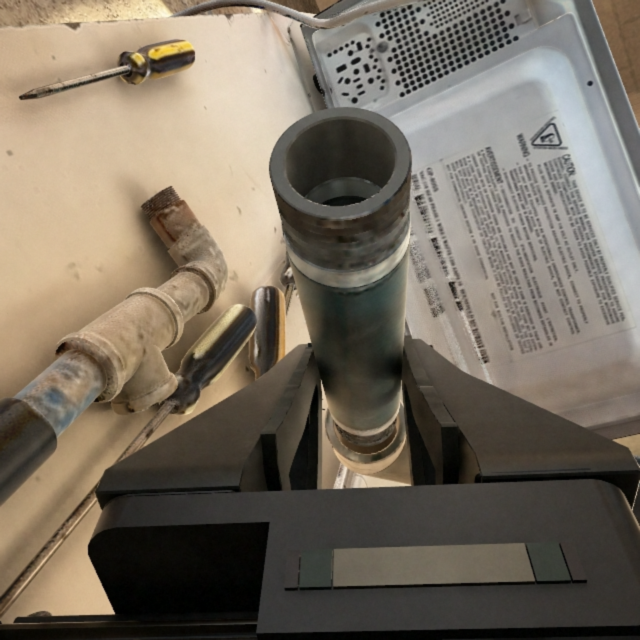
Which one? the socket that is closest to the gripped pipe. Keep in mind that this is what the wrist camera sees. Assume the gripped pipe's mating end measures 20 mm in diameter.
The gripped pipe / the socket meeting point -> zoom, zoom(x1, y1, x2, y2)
zoom(260, 290, 460, 490)
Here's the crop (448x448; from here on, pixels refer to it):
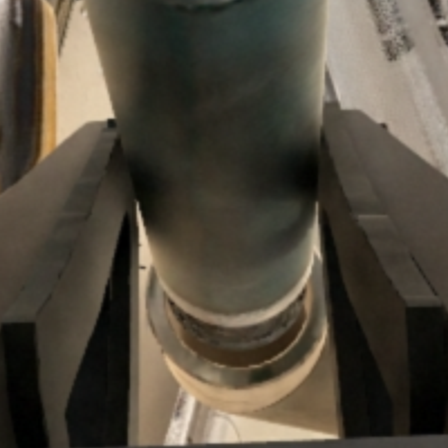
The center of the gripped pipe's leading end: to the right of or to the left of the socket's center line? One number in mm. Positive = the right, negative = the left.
0
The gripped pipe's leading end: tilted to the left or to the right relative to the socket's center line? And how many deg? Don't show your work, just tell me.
0°
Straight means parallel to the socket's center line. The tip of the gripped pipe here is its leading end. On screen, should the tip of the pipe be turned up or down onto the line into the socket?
up
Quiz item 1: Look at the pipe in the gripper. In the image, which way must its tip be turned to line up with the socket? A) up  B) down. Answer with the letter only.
A
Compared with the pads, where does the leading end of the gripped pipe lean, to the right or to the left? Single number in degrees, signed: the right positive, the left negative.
0
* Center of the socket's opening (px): (237, 294)
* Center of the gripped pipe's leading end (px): (236, 281)
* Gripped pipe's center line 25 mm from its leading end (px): (230, 221)
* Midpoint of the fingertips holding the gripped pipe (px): (223, 155)
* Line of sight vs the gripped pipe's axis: 17°
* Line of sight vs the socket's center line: 11°
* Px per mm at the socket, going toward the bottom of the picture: 6.8
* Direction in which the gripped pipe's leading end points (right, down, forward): [0.10, 0.44, 0.89]
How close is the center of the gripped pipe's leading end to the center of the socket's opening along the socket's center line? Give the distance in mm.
Can't tell exactly when looking along the axis: roughly 5 to 27 mm. A side view would help.
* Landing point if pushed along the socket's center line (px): (237, 293)
